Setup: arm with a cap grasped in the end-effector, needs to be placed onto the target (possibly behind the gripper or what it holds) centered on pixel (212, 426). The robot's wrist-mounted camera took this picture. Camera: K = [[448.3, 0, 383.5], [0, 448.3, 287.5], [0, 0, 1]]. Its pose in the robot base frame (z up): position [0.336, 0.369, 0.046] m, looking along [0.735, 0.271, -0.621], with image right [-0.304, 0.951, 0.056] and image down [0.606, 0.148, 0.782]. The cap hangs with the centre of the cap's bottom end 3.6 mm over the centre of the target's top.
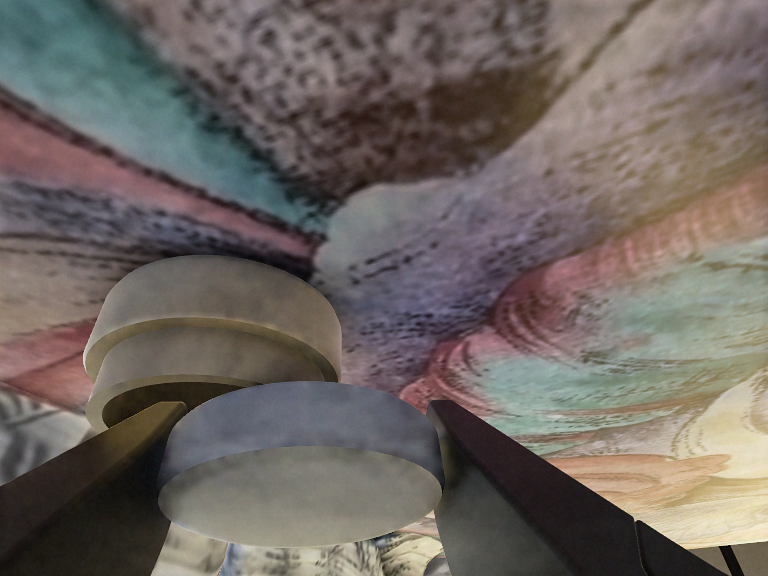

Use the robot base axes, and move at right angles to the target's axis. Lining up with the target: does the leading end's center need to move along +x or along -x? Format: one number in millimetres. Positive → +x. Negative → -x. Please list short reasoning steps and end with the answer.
Move right ≈ -14.5 mm, along [-0.06, 1.00, 0.00]
Move farther from the camera ≈ 1.5 mm, along [1.00, 0.06, 0.00]
x: -14.5 × -0.06 + 1.5 × 1.0 = 2.4 mm
=> +2.4
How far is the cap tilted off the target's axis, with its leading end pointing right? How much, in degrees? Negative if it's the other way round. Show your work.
Leading end at [308, 450]
10 mm back along its center line: [305, 521]
If it were straight, that would be at [305, 523]
The difference has a component of 0.6 px left
At about 7.35 px/mm, that's 0.6 / 7.35 = 0.1 mm
Its tail end leans asin(0.1 / 10) = 1° that way, so its leading end points right
=> +1
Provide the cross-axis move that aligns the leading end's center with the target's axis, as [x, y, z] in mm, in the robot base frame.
[2.3, -14.4, 0.0]
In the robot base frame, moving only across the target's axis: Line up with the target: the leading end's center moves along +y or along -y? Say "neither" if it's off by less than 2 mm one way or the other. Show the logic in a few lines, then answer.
Move right ≈ -14.5 mm, along [-0.06, 1.00, 0.00]
Move farther from the camera ≈ 1.5 mm, along [1.00, 0.06, 0.00]
y: -14.5 × 1.0 + 1.5 × 0.06 = -14.4 mm
=> -y
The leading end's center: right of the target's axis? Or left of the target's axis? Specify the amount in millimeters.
right, 14.5 mm
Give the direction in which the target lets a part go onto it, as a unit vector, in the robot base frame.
[0.00, 0.00, -1.00]
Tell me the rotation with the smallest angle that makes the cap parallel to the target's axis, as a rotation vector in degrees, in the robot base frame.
[-1, 5, 0]
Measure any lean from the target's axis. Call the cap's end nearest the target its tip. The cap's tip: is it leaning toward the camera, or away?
away
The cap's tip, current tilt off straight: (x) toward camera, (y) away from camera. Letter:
y
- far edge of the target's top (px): [216, 462]
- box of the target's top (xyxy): [84, 374, 323, 462]
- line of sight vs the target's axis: 69°
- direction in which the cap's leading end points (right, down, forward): [-0.07, -0.72, 0.69]
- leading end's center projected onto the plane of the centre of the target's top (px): [309, 427]
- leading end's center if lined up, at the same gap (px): [207, 451]
